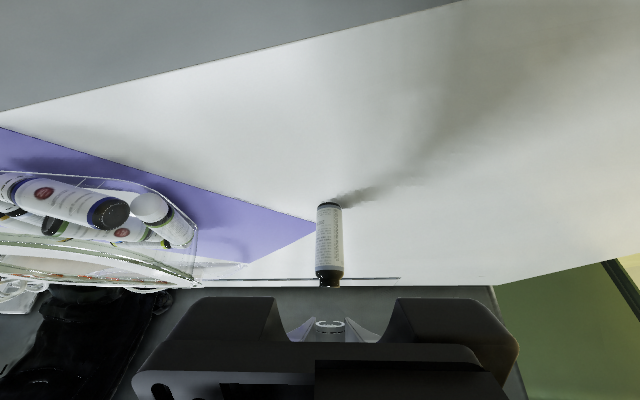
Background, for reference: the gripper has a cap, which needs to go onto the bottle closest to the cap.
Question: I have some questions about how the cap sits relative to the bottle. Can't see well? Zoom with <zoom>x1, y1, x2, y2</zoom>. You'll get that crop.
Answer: <zoom>280, 280, 390, 390</zoom>
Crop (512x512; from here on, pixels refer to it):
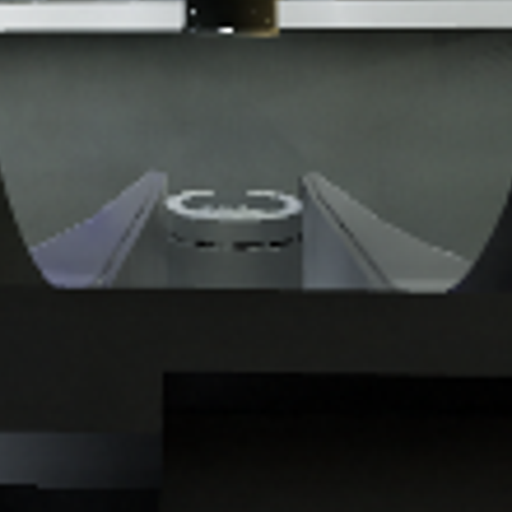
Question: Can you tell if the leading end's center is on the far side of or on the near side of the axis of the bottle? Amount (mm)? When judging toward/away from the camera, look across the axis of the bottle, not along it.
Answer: Hard to tell from this view: probably between 23.0 mm to the near side and 5.0 mm to the far side. I'd look again from closer, or from another side.
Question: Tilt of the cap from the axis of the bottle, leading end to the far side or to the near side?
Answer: Near side
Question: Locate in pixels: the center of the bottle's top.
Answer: [230, 31]
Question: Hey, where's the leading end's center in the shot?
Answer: [234, 203]
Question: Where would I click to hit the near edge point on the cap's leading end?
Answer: [234, 219]
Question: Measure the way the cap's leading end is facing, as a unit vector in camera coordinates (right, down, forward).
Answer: [0.01, -0.93, 0.36]
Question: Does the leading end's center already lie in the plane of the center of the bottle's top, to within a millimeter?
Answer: No
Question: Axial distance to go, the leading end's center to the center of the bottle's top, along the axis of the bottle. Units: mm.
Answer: 24.4 mm
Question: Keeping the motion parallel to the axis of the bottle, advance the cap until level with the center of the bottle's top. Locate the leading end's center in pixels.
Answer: [233, 29]
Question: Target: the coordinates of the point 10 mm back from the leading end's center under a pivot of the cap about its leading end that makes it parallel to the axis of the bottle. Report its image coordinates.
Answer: [234, 283]
